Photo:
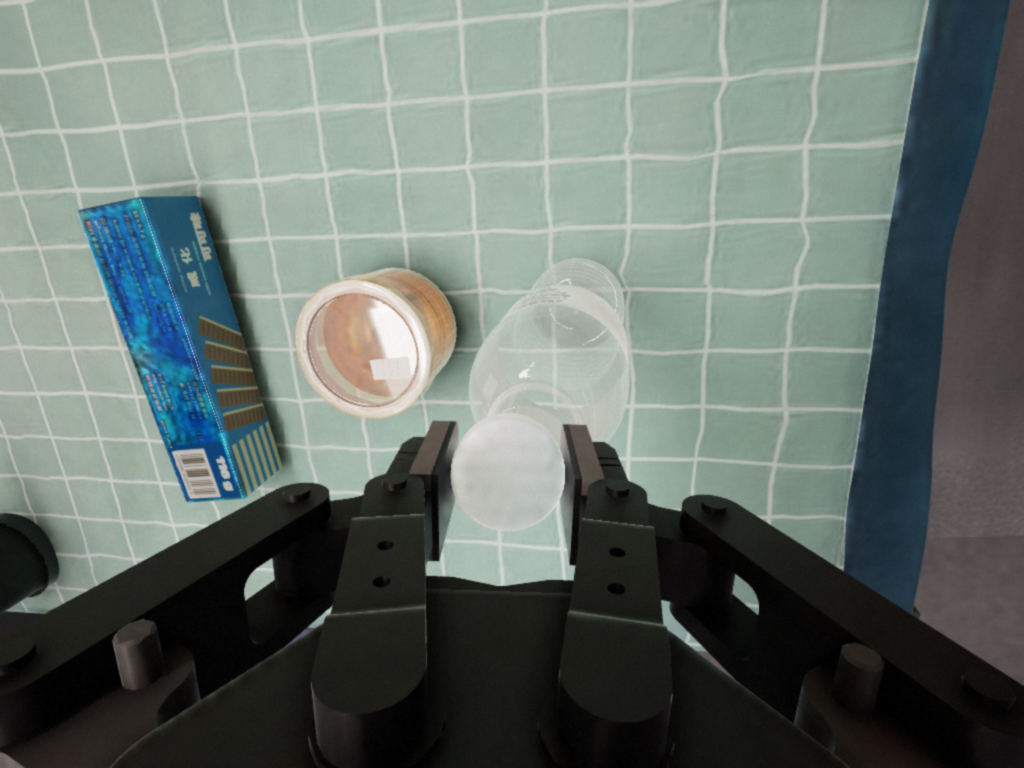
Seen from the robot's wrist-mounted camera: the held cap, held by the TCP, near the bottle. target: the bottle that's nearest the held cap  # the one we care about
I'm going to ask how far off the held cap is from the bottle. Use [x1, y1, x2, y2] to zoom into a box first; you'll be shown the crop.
[370, 430, 580, 640]
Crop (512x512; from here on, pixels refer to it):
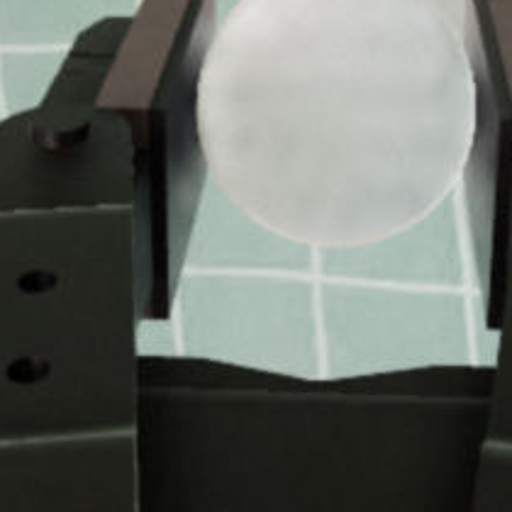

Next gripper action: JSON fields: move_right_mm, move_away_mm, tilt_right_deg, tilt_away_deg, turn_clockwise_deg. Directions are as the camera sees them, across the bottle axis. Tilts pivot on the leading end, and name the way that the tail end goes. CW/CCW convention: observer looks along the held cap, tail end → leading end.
{"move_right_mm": 3.3, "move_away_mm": -3.5, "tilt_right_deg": -4, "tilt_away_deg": 20, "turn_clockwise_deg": 0}
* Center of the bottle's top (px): [383, 42]
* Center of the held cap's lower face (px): [337, 88]
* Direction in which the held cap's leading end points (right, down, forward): [0.00, -0.03, 1.00]
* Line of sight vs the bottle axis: 27°
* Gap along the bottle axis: 8 mm
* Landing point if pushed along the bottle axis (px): [349, 57]
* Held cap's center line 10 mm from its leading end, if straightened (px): [320, 131]
